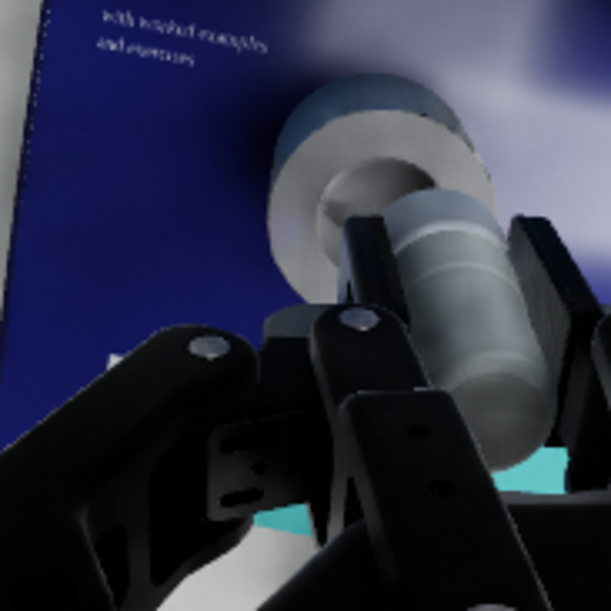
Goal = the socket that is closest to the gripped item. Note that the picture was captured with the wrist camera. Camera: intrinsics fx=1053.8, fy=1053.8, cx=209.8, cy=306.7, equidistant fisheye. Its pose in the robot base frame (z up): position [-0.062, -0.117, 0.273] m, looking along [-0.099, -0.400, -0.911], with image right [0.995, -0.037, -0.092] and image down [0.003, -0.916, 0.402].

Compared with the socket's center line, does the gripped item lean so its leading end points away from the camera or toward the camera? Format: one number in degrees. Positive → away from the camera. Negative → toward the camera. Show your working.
If it were straight, the gripped item would be seen about 22° from end-on
It's seen about 27° from end-on
Its back end leans 27 - 22 = 5° away from the camera, so its leading end points toward the camera
So: -5

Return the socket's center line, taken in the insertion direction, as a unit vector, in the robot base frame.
[0.00, 0.00, -1.00]

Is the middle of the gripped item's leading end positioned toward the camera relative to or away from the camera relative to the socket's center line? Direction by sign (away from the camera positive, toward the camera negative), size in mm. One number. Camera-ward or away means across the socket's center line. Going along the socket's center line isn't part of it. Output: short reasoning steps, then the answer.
Leading end at (433, 255), socket at (382, 222)
Gap along the axis ≈ 24.5 mm
Pushed straight in, it lands at (420, 209)
Its miss has a component of 3.4 px toward the camera
Scale that way ≈ 4.88 px/mm
Offset = 3.4 / 4.88 = 0.7 mm
So: -0.7

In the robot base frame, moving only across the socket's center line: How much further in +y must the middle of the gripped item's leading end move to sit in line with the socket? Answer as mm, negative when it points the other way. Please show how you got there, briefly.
Move right ≈ -7.6 mm, along [0.97, 0.25, 0.00]
Move away from the camera ≈ 0.7 mm, along [0.25, -0.97, 0.00]
y: -7.6 × 0.25 + 0.7 × -0.97 = -2.6 mm
So: -2.6

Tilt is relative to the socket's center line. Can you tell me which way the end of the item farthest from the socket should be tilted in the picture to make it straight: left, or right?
Left

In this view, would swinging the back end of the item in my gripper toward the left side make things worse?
No

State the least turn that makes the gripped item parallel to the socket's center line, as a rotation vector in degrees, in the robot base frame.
[-4, -3, 0]

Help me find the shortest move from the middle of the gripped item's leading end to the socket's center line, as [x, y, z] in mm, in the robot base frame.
[-7.2, -2.6, 0.0]
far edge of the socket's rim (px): (397, 282)
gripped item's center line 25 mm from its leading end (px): (457, 325)
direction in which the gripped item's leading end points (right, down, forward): [0.04, -0.46, 0.88]
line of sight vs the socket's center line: 19 degrees
